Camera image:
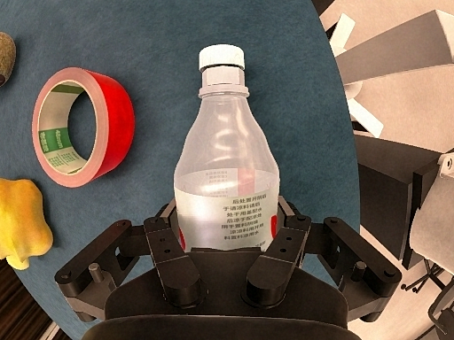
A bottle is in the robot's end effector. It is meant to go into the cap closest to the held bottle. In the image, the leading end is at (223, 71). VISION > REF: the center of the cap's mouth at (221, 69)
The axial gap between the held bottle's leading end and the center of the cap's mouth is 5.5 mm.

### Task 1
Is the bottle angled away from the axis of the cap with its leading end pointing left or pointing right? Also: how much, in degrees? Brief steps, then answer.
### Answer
Leading end at (223, 71)
50 mm back along its center line: (225, 149)
If it were straight, that would be at (225, 148)
The difference has a component of 0.4 px left
At about 1.56 px/mm, that's 0.4 / 1.56 = 0.3 mm
Its rear end leans asin(0.3 / 50) = 0° that way
Final answer: 0°
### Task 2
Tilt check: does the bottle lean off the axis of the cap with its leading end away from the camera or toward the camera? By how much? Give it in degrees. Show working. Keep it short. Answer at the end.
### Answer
If it were straight, the bottle would be seen about 76° from end-on
It's seen about 74° from end-on
Its rear end leans 76 - 74 = 2° toward the camera, so its leading end points away from the camera
Final answer: 2° away
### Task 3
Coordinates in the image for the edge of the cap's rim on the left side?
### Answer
(202, 70)
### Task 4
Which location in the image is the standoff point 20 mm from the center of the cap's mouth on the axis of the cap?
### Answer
(222, 96)
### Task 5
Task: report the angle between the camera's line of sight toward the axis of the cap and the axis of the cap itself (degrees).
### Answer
76
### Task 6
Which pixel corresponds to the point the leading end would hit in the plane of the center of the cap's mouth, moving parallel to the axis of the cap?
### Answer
(222, 63)
